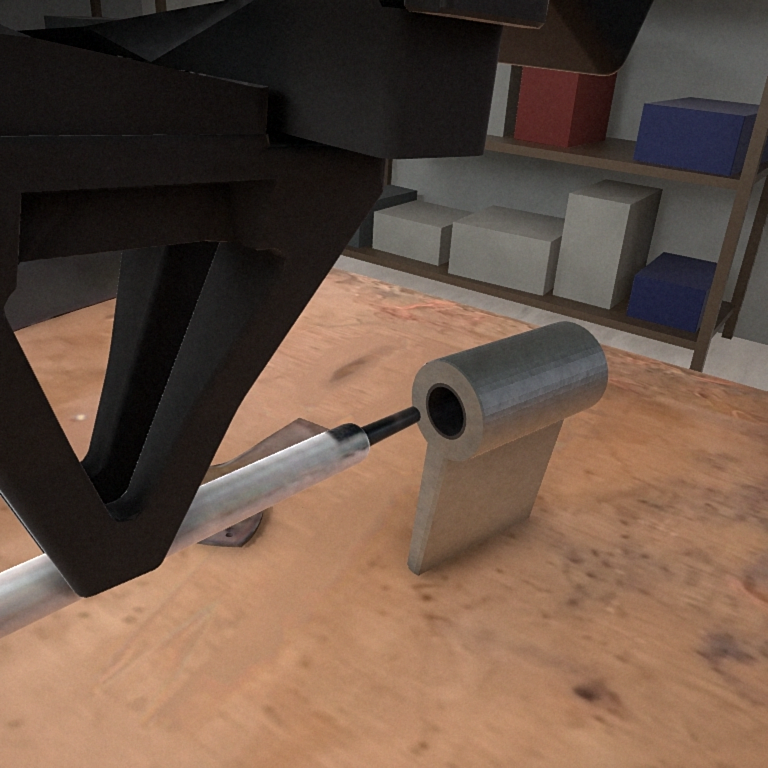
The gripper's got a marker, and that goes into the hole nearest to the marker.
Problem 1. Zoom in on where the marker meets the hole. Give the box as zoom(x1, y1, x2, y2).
zoom(320, 300, 550, 530)
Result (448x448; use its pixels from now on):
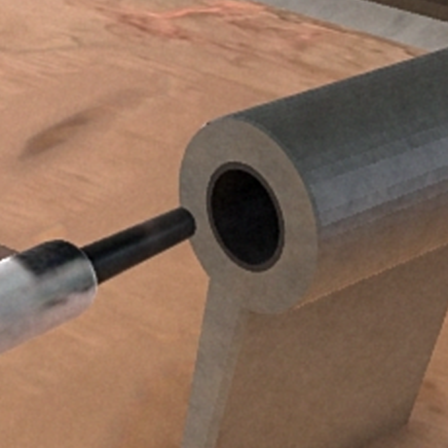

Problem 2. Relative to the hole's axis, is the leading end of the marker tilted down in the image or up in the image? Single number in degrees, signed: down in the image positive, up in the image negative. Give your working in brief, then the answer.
Leading end at (187, 221)
20 mm back along its center line: (63, 278)
If it were straight, that would be at (53, 268)
The difference has a component of 12.4 px down in the image
At about 8.93 px/mm, that's 12.4 / 8.93 = 1.4 mm
Its tail end leans asin(1.4 / 20) = 4° that way, so its leading end points up in the image
=> -4

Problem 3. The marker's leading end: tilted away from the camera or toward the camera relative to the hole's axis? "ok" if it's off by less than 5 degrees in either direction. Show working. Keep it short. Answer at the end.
Leading end at (187, 221)
20 mm back along its center line: (63, 278)
If it were straight, that would be at (53, 268)
The difference has a component of 5.5 px toward the camera
At about 4.65 px/mm, that's 5.5 / 4.65 = 1.2 mm
Its tail end leans asin(1.2 / 20) = 3° that way, so its leading end points away from the camera
=> ok

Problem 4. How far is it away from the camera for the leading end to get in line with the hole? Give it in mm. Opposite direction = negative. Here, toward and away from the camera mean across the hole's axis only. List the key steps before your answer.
Leading end at (187, 221), hole at (244, 217)
Gap along the axis ≈ 6.8 mm
Pushed straight in, it lands at (229, 206)
Its miss has a component of 10.8 px away from the camera
Scale that way ≈ 5.12 px/mm
Offset = 10.8 / 5.12 = 2.1 mm
=> -2.1
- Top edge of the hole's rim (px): (227, 169)
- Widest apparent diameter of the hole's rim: 100 px
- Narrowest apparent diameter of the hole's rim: 63 px
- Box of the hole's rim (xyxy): [211, 169, 279, 265]
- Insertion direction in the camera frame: [0.78, -0.25, 0.58]
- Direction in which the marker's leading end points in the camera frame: [0.72, -0.30, 0.63]
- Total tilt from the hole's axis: 5 degrees
